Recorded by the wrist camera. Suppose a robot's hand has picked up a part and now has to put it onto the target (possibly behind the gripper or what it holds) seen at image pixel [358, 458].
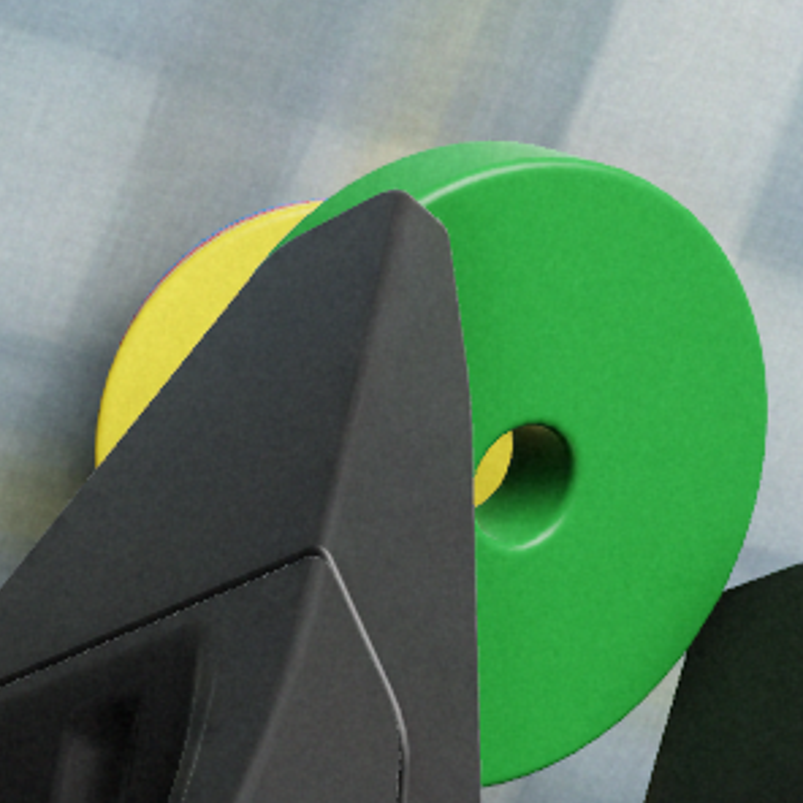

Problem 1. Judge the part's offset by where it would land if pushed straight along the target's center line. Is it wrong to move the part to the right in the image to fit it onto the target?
Yes
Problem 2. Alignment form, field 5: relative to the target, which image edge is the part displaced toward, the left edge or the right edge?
Right edge
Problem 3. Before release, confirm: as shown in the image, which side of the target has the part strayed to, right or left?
Right
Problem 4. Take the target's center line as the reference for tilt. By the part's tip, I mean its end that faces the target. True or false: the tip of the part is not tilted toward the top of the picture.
False
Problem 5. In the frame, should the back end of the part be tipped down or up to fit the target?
up
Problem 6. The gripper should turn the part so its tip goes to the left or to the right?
So the tip goes to the right.
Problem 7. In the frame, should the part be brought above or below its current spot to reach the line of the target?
Below
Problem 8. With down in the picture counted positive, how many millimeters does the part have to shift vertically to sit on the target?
4.6 mm
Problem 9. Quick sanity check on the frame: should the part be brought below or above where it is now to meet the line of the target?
Below
